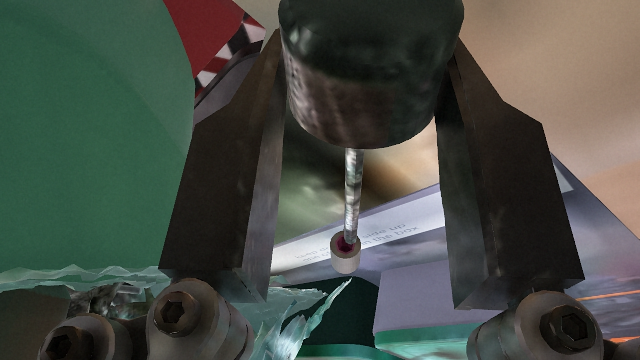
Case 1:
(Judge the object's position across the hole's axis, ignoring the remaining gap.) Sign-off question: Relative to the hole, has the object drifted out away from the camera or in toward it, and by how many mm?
In toward the camera, 2 mm
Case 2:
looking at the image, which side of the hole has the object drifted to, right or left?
right
